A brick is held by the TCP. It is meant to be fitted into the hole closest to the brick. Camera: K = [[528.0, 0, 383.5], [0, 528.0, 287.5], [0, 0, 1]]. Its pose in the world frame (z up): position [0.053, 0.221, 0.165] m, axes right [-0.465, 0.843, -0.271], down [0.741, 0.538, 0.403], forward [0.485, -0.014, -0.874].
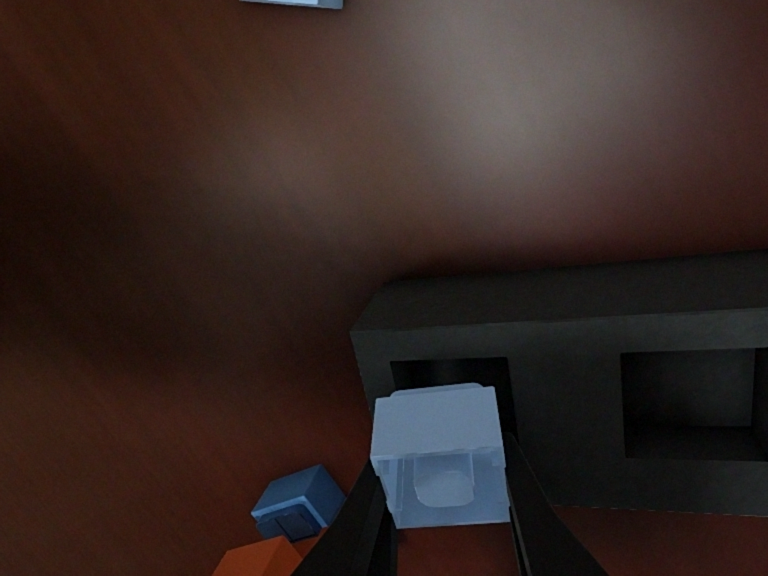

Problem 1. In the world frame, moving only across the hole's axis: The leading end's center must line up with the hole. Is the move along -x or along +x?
-x
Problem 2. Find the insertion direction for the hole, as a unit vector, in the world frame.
[0.00, 0.00, -1.00]
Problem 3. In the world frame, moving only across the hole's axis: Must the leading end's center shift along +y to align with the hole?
yes
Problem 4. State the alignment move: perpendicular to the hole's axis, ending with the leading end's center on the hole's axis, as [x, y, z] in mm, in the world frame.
[-1.8, 2.6, 0.0]
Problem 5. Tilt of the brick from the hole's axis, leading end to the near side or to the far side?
near side
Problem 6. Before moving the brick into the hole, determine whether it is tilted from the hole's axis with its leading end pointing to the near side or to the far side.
near side
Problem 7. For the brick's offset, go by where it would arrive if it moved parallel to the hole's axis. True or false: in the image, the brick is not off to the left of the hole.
False
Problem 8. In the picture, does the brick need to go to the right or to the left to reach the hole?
It needs to go to the right.
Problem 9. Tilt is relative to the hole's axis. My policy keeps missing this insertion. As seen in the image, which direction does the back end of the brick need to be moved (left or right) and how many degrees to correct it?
Left, 13.5 degrees
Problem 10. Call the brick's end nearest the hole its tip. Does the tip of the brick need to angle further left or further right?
Further right
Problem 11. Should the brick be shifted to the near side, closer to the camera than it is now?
Yes
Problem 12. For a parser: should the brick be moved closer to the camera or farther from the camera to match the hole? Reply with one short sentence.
It should be moved closer to the camera.
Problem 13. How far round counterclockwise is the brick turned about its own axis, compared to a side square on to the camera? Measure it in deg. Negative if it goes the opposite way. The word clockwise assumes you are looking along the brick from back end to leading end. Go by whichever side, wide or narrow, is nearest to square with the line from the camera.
7.2
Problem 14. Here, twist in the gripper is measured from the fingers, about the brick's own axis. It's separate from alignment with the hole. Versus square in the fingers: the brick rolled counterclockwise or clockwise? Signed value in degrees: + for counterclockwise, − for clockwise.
1.0
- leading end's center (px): (442, 417)
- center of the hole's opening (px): (455, 408)
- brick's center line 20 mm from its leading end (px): (444, 477)
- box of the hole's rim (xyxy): [389, 356, 520, 455]
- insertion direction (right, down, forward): [0.27, -0.40, 0.87]
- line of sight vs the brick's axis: 49.0 deg
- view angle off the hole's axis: 37.7 deg
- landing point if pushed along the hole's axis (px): (444, 407)
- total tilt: 16.1 deg
